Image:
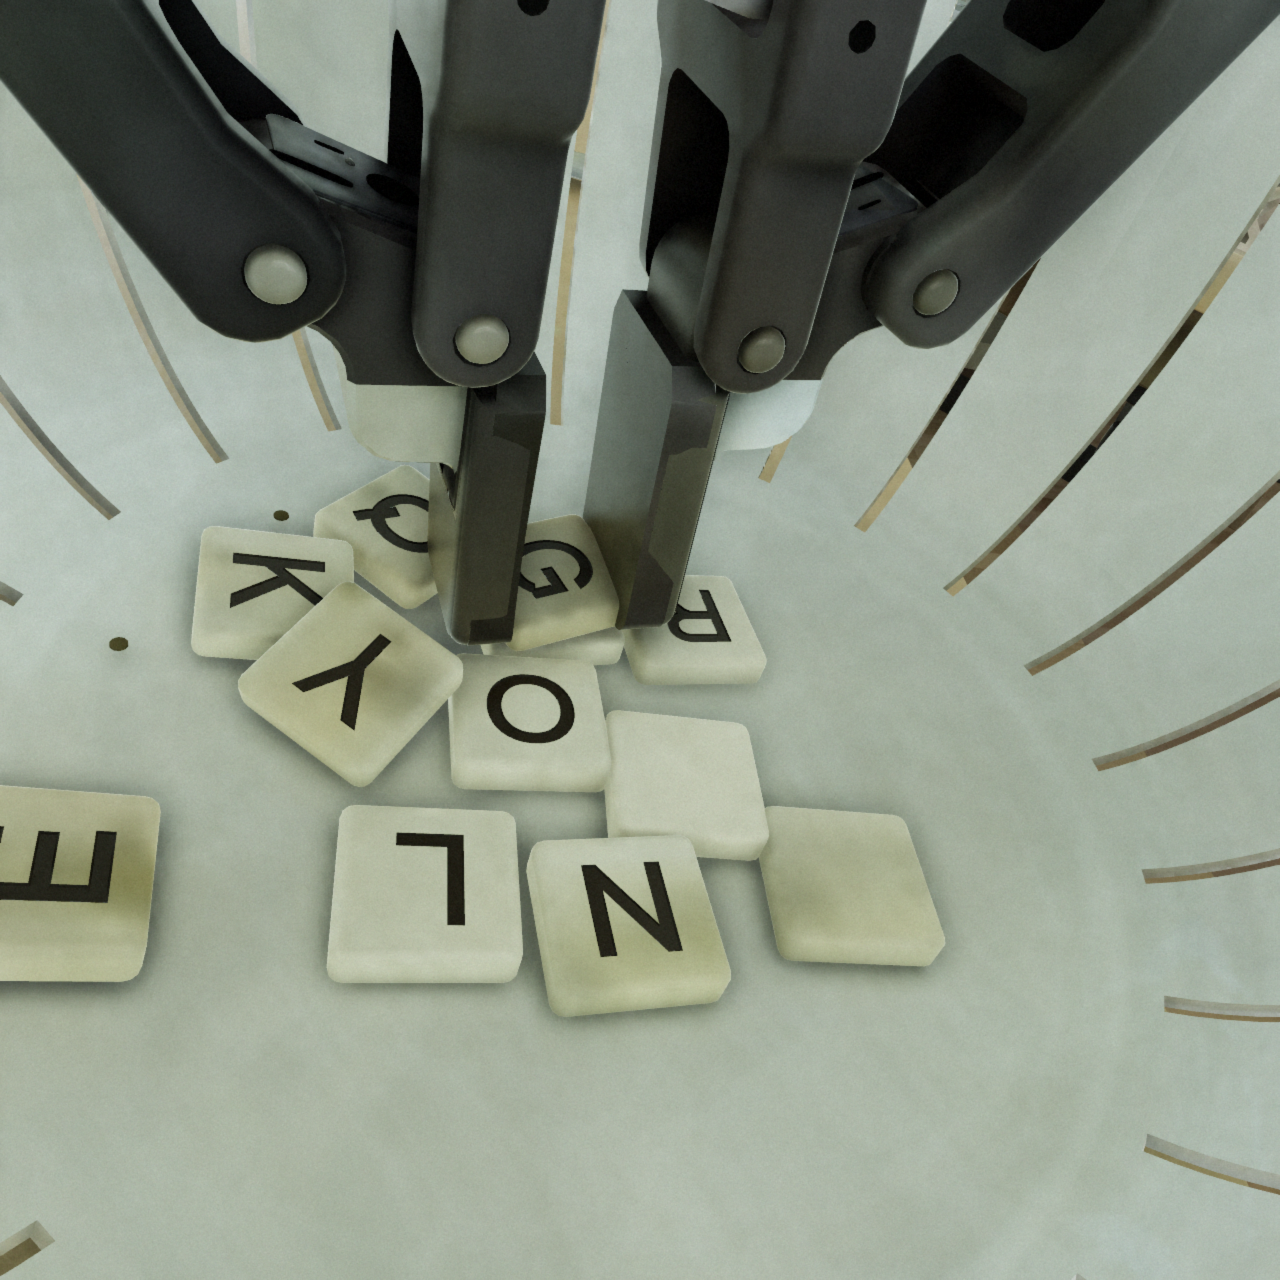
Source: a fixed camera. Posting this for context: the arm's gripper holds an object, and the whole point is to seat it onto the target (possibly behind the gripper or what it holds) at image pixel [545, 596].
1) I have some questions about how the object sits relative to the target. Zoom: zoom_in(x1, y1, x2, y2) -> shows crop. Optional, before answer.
zoom_in(380, 440, 690, 750)
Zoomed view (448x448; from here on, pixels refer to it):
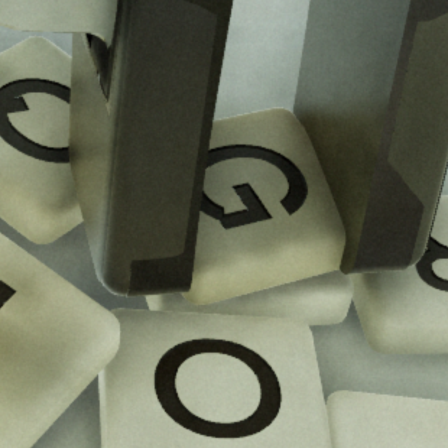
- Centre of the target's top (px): (238, 226)
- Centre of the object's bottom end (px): (238, 218)
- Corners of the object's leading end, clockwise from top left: (105, 174), (281, 137), (373, 263), (189, 312)
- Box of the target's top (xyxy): [120, 161, 361, 301]
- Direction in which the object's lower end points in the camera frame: [-0.19, 0.69, 0.70]
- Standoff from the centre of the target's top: 1.3 mm
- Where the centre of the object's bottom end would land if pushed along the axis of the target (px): (236, 229)
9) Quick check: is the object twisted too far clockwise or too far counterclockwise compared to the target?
counterclockwise
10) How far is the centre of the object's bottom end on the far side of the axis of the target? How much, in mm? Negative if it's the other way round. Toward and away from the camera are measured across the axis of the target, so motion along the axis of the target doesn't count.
-0.5
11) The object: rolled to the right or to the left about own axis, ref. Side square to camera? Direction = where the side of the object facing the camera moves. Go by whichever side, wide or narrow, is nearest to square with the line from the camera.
Right
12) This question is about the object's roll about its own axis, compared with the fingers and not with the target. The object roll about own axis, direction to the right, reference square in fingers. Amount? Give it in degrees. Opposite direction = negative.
13.4
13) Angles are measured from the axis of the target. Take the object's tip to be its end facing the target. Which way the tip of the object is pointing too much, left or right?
It points too much to the right.
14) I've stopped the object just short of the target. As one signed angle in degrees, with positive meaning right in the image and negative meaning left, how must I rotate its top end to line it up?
2.7°
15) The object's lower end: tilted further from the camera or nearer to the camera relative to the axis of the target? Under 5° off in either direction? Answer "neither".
neither
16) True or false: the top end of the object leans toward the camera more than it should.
True
